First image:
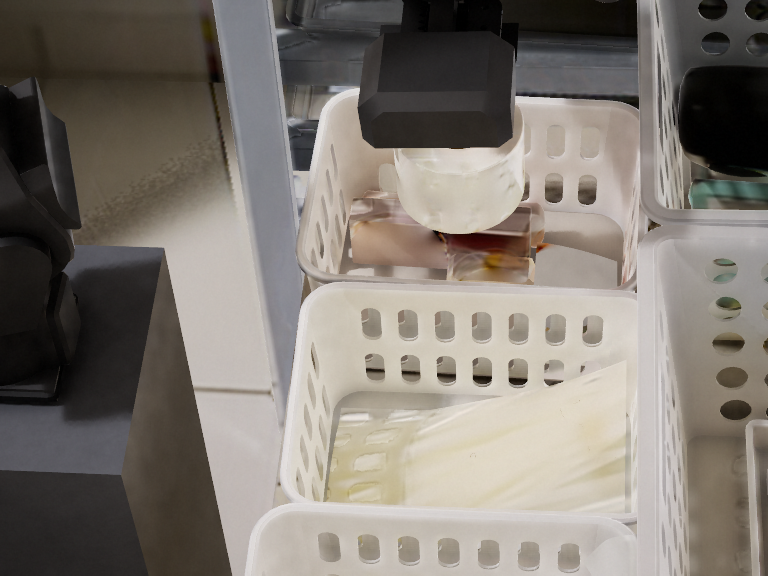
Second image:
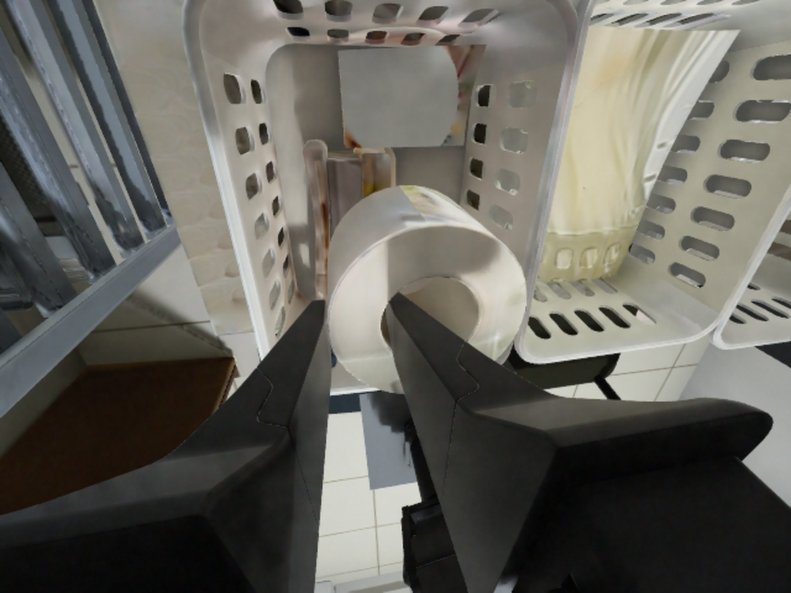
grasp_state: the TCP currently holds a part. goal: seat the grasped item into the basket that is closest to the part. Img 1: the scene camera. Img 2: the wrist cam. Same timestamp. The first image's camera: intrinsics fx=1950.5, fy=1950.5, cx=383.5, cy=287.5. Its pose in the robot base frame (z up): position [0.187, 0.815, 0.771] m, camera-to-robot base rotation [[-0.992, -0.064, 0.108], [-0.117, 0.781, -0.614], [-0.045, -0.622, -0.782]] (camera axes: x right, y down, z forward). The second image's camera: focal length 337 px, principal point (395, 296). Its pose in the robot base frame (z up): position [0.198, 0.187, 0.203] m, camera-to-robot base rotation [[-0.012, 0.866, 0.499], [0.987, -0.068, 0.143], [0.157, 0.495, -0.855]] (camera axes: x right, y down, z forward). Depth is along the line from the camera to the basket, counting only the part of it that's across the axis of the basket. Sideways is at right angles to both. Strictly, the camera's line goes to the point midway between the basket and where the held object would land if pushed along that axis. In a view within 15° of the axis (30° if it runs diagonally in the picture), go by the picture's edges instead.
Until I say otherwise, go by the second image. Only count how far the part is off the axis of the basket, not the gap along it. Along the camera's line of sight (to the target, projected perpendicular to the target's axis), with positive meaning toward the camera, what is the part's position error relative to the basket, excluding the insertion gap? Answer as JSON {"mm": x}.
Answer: {"mm": -7.8}
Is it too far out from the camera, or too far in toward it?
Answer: Too far out from the camera, 7.8 mm.
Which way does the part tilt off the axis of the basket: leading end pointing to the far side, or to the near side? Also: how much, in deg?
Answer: 1 degree to the near side
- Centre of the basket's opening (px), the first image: (476, 186)
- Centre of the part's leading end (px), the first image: (460, 184)
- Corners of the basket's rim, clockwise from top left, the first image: (332, 90), (644, 107), (635, 292), (298, 271)
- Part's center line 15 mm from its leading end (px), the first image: (459, 163)
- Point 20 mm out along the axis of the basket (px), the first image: (476, 158)
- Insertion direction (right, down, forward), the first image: [0.04, 0.62, 0.78]
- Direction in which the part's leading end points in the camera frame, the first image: [0.06, 0.61, 0.79]
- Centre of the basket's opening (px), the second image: (396, 241)
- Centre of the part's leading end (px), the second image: (404, 262)
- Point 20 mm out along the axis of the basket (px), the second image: (405, 262)
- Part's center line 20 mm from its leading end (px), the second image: (414, 286)
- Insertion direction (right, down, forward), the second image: [-0.16, -0.49, 0.85]
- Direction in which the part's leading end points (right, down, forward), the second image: [-0.17, -0.51, 0.84]
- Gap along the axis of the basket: 0.38 cm
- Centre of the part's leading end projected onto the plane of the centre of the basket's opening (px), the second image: (402, 258)
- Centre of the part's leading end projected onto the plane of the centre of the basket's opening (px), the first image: (460, 190)
